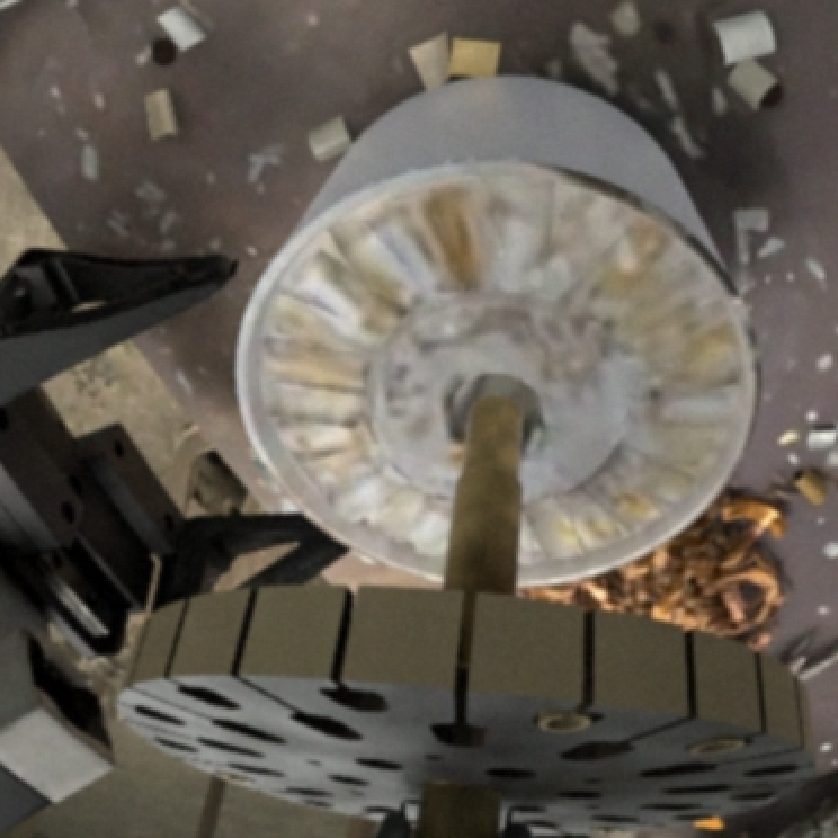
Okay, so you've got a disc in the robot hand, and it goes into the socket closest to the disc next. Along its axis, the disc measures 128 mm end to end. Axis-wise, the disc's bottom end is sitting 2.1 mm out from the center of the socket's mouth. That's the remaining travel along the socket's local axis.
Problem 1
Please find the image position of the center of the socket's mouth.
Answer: [496, 416]

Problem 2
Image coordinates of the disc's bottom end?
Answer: [496, 413]

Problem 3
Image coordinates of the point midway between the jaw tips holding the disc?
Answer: [452, 834]

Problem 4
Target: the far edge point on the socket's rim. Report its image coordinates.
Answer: [493, 454]

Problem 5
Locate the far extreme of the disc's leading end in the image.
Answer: [495, 429]

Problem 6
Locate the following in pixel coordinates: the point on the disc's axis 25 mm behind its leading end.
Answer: [488, 499]

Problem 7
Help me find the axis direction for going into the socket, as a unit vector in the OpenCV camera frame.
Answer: [0.02, -0.58, 0.82]

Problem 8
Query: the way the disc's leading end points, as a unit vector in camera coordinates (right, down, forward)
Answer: [0.06, -0.74, 0.67]

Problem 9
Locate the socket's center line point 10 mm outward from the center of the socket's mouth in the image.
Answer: [494, 442]

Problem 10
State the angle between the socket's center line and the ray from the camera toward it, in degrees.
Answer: 38

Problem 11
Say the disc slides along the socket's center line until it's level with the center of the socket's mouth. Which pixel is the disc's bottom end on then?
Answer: [496, 407]

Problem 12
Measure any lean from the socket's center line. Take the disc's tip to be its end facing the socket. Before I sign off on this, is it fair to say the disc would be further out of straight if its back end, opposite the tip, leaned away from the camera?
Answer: Yes

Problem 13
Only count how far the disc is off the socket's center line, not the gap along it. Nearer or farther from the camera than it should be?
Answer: nearer

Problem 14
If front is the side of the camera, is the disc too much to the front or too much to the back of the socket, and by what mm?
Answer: Too much to the front, 3 mm.

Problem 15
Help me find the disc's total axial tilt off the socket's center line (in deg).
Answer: 13
